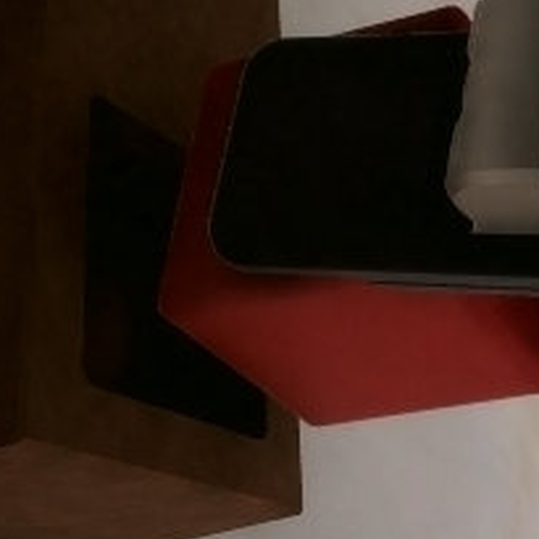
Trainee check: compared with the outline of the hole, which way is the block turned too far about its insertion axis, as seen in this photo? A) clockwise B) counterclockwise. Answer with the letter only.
A

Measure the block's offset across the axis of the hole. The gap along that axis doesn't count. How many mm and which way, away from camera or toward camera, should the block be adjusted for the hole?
3.6 mm toward the camera.

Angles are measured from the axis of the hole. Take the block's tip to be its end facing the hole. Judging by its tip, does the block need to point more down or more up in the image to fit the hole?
down

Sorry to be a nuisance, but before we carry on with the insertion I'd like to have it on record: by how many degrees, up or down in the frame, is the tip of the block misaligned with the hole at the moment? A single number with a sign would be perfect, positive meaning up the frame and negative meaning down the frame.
+4°

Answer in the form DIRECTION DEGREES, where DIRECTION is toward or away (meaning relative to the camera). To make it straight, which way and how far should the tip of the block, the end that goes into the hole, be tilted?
toward 2

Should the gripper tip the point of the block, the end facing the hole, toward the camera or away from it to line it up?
Toward the camera
